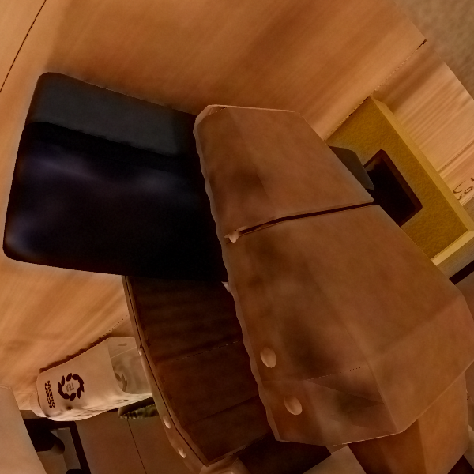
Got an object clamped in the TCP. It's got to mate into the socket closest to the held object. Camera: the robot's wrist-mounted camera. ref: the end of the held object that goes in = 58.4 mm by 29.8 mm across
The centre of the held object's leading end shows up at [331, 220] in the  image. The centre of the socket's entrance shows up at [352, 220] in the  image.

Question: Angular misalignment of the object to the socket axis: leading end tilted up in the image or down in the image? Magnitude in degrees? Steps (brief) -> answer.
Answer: Leading end at [331, 220]
50 mm back along its center line: [227, 208]
If it were straight, that would be at [243, 211]
The difference has a component of 1.6 px up in the image
At about 2.81 px/mm, that's 1.6 / 2.81 = 0.6 mm
Its back end leans asin(0.6 / 50) = 1° that way, so its leading end points down in the image
Answer: down, 1 degree
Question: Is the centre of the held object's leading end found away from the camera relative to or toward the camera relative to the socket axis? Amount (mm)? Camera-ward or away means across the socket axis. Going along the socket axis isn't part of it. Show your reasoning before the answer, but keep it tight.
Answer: Leading end at [331, 220], socket at [352, 220]
Gap along the axis ≈ 28.9 mm
Pushed straight in, it lands at [367, 222]
Its miss has a component of 15.2 px toward the camera
Scale that way ≈ 1.7 px/mm
Offset = 15.2 / 1.7 = 8.9 mm
Answer: toward, 8.9 mm
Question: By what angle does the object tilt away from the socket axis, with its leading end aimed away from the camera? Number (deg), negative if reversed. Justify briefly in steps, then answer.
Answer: If it were straight, the object would be seen about 37° from end-on
It's seen about 49° from end-on
Its back end leans 49 - 37 = 12° away from the camera, so its leading end points toward the camera
Answer: -12
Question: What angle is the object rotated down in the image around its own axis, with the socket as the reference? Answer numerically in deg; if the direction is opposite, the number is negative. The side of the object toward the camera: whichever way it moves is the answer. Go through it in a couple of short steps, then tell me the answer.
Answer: Across its leading end, its midline runs from [320, 194] to [344, 248]
Matched to the socket, that would run from [320, 194] to [344, 248]
So it's rolled about 0°
Answer: 0
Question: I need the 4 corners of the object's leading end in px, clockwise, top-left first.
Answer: [357, 151], [387, 205], [307, 281], [288, 230]
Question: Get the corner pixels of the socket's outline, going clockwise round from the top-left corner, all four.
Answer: [298, 228], [379, 154], [416, 208], [325, 280]
